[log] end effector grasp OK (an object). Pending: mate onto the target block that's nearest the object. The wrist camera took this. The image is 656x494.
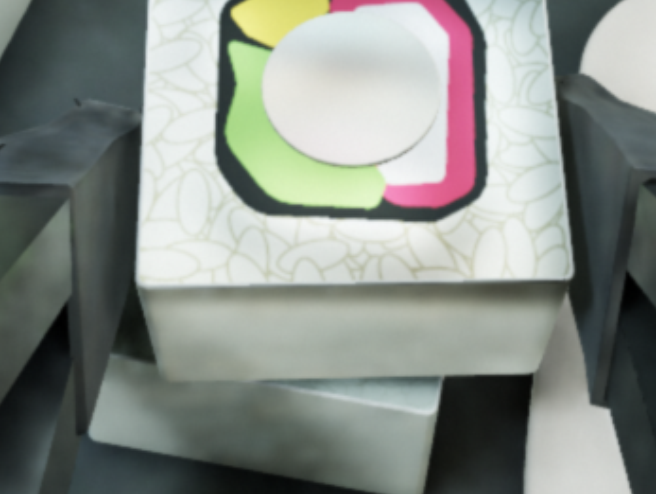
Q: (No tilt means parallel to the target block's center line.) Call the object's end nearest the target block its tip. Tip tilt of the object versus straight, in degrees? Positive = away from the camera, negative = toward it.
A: +6°
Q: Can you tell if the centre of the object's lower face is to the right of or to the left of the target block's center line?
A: Right
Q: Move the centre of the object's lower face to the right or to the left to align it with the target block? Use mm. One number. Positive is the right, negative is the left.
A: -6
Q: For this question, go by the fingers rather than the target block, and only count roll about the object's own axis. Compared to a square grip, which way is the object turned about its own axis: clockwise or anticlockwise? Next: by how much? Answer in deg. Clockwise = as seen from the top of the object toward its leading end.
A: Anticlockwise, 1°
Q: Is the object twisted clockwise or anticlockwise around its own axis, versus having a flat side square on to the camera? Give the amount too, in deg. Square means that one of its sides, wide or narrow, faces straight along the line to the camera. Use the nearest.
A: Anticlockwise, 3°
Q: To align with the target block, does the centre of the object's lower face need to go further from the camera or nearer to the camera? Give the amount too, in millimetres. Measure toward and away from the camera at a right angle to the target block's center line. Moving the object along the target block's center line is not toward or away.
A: 0 mm
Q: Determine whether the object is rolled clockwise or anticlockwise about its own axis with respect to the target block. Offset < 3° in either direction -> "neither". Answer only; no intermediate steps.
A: Anticlockwise
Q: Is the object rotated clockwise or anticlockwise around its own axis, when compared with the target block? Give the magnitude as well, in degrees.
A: Anticlockwise, 13°
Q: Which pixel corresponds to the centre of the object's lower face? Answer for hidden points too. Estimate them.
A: (346, 206)
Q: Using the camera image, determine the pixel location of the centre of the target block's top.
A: (287, 221)
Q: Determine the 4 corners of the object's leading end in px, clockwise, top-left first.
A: (173, 51), (509, 49), (539, 376), (160, 385)
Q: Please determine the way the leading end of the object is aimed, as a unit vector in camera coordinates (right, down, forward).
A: [-0.06, 0.48, 0.88]
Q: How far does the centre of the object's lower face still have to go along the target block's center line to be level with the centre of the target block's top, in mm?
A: 4 mm
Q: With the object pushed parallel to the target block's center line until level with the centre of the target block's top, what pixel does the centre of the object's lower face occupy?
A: (346, 224)
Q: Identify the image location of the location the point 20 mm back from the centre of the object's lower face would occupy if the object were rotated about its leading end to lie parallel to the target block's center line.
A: (352, 88)
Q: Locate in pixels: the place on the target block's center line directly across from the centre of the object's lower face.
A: (286, 203)
